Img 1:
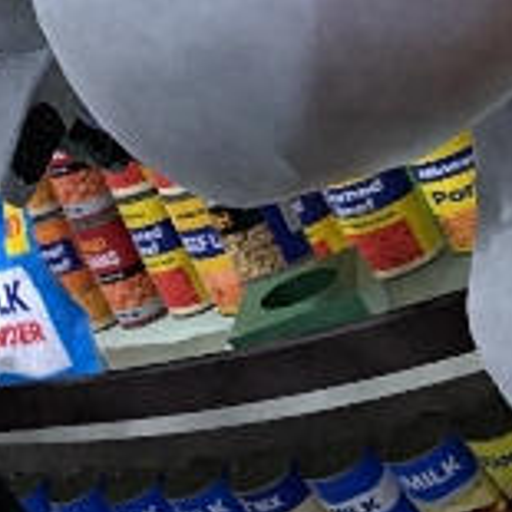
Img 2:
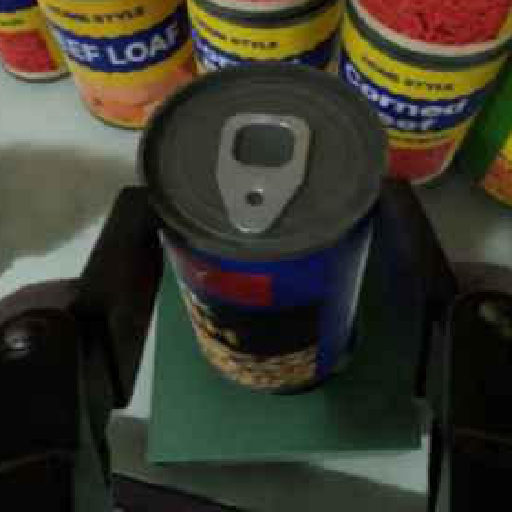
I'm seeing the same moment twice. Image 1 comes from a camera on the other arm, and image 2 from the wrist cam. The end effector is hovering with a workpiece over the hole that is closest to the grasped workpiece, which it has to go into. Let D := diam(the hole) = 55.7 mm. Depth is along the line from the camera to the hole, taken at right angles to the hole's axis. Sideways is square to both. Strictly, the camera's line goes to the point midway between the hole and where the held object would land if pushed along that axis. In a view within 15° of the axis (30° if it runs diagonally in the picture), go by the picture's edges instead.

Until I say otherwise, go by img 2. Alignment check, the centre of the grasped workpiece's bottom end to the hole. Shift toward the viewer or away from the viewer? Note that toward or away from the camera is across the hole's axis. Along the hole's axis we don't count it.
Away

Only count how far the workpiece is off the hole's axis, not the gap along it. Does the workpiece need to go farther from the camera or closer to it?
Farther from the camera, by 3.7 mm.

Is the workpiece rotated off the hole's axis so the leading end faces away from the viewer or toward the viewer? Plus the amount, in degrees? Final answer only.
7.7 degrees toward

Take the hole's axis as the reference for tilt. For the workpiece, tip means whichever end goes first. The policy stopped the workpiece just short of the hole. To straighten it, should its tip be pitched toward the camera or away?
Its tip should be pitched away from the camera.

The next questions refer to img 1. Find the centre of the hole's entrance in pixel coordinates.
(299, 287)

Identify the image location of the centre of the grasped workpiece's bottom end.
(279, 269)

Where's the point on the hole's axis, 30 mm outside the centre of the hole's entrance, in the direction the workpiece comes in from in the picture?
(273, 242)

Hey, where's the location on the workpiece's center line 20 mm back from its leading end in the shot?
(263, 237)

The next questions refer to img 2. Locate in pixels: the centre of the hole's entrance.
(285, 310)

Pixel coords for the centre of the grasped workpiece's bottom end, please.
(273, 308)

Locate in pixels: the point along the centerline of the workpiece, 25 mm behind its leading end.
(271, 272)

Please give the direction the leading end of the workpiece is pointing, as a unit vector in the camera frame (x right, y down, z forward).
[0.02, 0.63, 0.77]

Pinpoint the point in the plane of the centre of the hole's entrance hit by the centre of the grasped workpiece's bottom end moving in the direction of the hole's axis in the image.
(274, 321)

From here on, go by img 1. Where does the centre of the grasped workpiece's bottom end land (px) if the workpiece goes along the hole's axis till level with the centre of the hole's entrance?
(292, 292)

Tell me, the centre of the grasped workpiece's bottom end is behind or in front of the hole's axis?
In front

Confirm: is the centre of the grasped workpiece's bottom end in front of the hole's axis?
Yes
